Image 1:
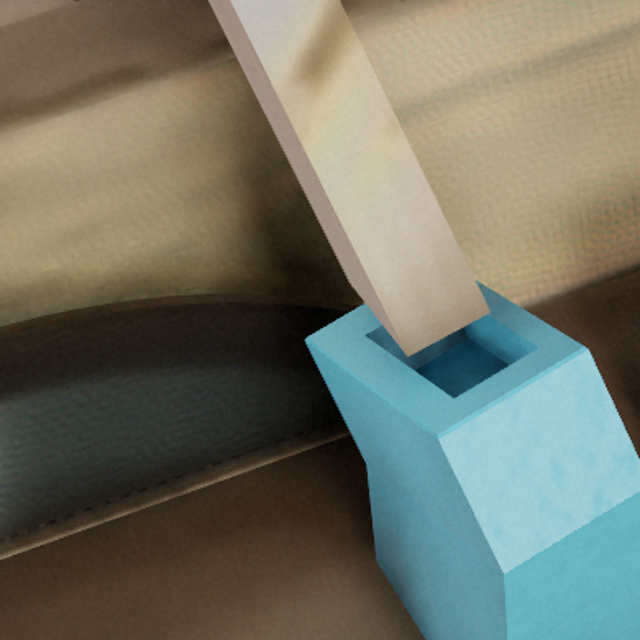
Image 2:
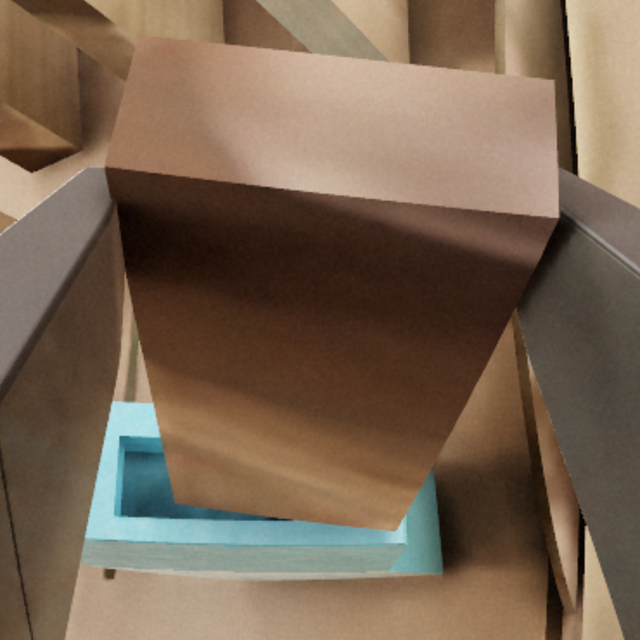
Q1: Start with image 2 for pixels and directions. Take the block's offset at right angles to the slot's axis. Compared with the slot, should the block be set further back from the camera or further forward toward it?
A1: Further back

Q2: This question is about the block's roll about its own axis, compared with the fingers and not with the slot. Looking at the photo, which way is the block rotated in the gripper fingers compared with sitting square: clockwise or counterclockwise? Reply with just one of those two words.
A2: clockwise

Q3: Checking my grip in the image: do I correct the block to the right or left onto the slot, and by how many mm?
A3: Left, 13 mm

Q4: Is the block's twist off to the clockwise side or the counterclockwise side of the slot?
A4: clockwise
